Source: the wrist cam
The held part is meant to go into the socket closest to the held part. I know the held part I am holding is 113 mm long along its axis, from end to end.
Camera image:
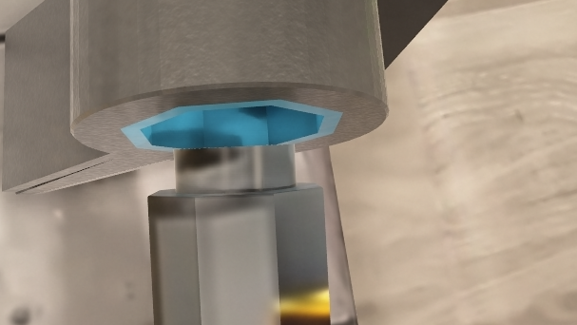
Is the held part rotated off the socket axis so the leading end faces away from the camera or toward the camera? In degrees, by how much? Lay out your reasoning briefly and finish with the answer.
If it were straight, the held part would be seen about 78° from end-on
It's seen about 91° from end-on
Its rear end leans 91 - 78 = 13° away from the camera, so its leading end points toward the camera
Answer: Toward, 13°
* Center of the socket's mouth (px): [233, 131]
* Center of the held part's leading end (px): [234, 145]
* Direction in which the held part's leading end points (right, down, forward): [-0.05, -1.00, 0.01]
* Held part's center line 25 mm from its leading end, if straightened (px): [242, 289]
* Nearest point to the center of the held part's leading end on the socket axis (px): [234, 145]
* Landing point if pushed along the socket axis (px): [233, 131]
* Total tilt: 13°
